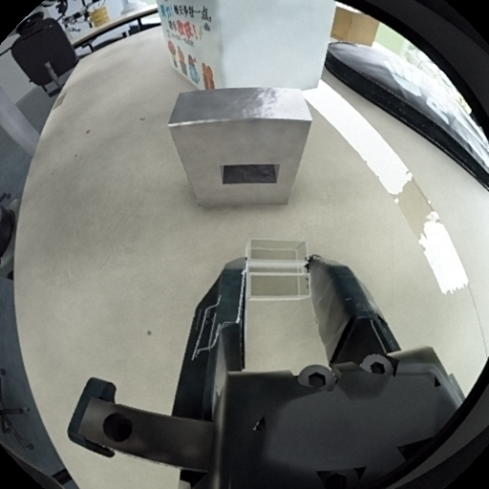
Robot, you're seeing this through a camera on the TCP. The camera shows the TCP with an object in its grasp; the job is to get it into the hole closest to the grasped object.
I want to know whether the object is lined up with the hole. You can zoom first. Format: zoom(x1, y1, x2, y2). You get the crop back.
zoom(140, 100, 370, 330)
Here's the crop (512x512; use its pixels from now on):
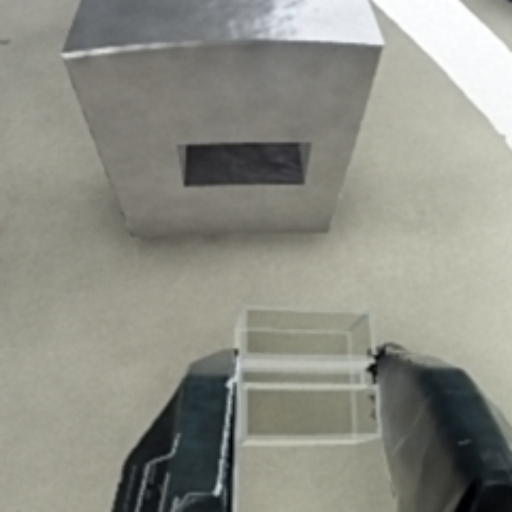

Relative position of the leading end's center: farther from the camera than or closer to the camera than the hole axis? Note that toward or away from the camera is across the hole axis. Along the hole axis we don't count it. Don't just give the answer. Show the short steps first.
Leading end at [301, 318], hole at [244, 165]
Gap along the axis ≈ 35.2 mm
Pushed straight in, it lands at [290, 190]
Its miss has a component of 28.1 px farther from the camera
Scale that way ≈ 2.38 px/mm
Offset = 28.1 / 2.38 = 11.8 mm
Answer: Farther

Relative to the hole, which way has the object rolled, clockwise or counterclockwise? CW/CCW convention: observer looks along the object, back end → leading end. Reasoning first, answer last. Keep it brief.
Across its leading end, its midline runs from [237, 316] to [360, 320]
Matched to the hole, that would run from [237, 318] to [362, 318]
So it's rolled about 6° clockwise
Answer: Clockwise

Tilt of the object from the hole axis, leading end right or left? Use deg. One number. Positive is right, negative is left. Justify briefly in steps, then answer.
Leading end at [301, 318]
20 mm back along its center line: [304, 406]
If it were straight, that would be at [306, 406]
The difference has a component of 1.7 px left
At about 4.64 px/mm, that's 1.7 / 4.64 = 0.4 mm
Its back end leans asin(0.4 / 20) = 1° that way, so its leading end points right
Answer: +1

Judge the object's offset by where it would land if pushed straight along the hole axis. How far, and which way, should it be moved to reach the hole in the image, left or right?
11.1 mm left

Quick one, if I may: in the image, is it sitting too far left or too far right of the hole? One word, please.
right

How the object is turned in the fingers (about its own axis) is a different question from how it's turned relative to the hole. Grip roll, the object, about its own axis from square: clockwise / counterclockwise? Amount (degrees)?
Clockwise, 6°

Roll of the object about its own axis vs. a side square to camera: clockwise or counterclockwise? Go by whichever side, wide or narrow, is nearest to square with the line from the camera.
Clockwise
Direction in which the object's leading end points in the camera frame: [0.00, -0.95, 0.32]
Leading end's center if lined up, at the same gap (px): [248, 301]
